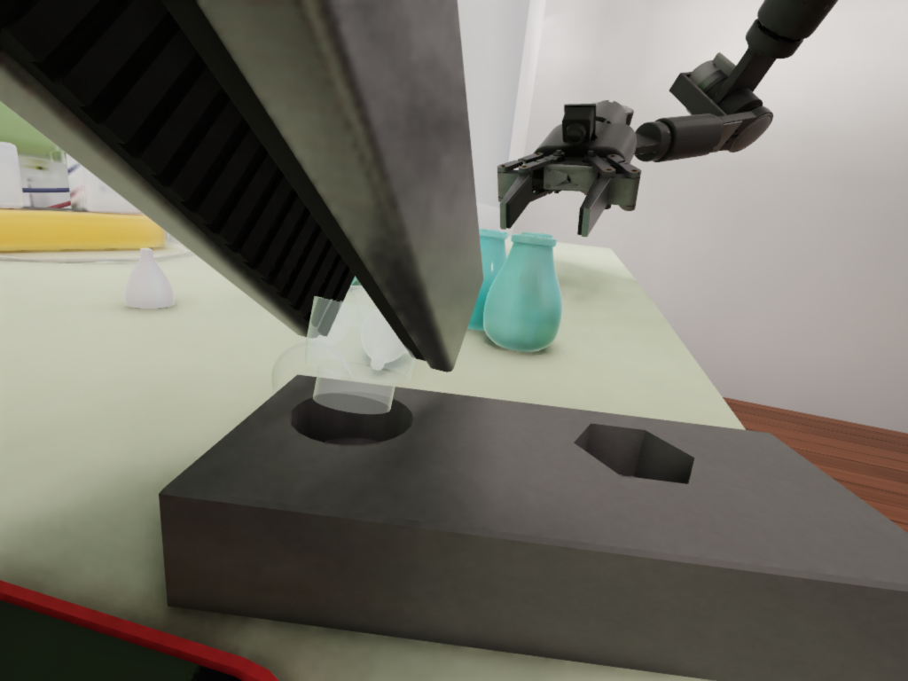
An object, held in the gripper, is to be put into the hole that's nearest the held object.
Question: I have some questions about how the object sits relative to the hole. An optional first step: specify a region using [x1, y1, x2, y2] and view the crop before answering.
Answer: [220, 270, 430, 480]
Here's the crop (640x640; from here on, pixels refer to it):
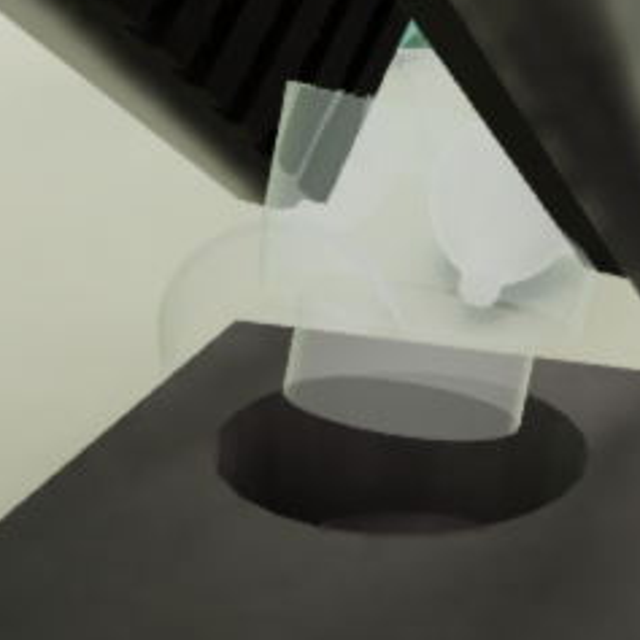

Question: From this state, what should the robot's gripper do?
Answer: Tilt the object's rear end 8 deg left and 11 deg towards the camera, pivoting on its leading end. Then slide it straight in.

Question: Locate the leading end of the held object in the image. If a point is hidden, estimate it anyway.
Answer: (403, 406)

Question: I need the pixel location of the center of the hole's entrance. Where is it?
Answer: (406, 443)

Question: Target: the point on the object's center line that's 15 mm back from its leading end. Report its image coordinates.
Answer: (449, 164)

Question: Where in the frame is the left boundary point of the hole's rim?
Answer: (213, 440)

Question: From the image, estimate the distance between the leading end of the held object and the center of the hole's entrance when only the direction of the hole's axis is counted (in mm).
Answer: 2 mm

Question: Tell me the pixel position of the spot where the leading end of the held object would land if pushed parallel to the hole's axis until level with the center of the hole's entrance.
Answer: (401, 443)

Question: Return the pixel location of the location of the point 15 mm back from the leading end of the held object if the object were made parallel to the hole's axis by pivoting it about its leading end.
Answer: (416, 167)
